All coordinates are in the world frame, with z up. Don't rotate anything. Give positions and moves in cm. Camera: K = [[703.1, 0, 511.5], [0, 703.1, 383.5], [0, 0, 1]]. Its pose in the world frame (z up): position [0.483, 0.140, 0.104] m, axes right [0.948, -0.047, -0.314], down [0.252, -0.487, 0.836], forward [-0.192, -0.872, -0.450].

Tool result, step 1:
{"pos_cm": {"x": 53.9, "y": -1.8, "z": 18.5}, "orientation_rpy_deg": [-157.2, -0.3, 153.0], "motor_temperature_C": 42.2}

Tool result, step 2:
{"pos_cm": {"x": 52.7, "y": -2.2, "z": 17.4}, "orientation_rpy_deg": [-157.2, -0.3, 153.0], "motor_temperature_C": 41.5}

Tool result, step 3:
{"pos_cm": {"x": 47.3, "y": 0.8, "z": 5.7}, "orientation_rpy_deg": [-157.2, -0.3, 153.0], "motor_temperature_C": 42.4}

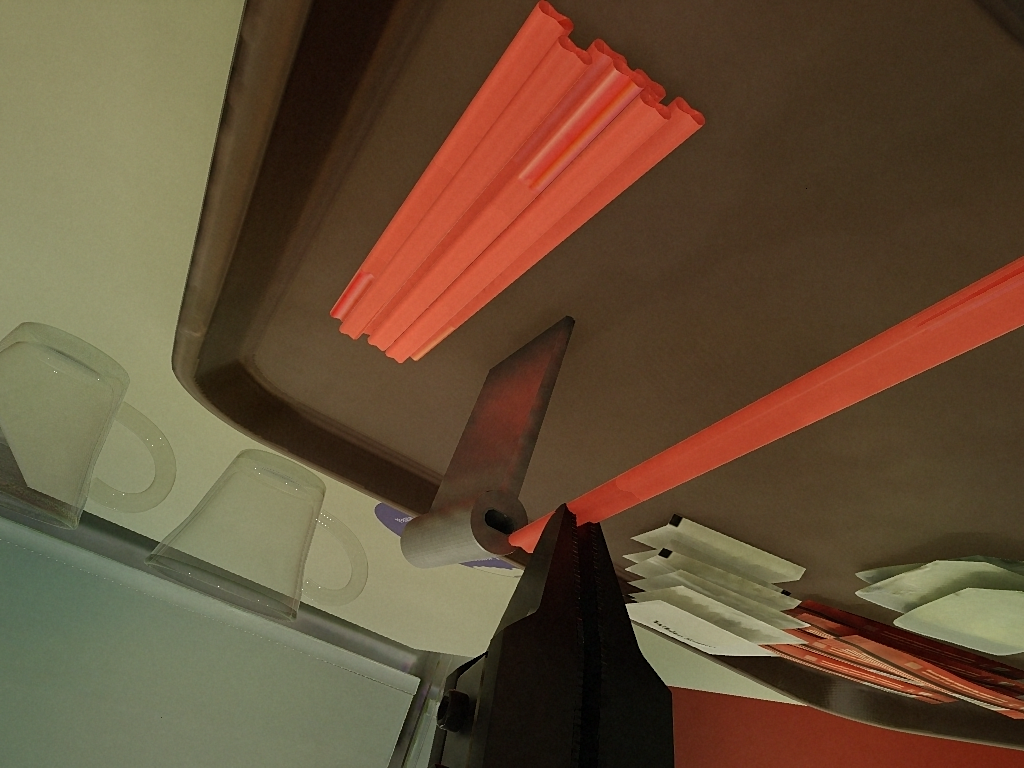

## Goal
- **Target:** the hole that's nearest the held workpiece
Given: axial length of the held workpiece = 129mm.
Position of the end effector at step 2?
{"x": 52.7, "y": -2.2, "z": 17.4}
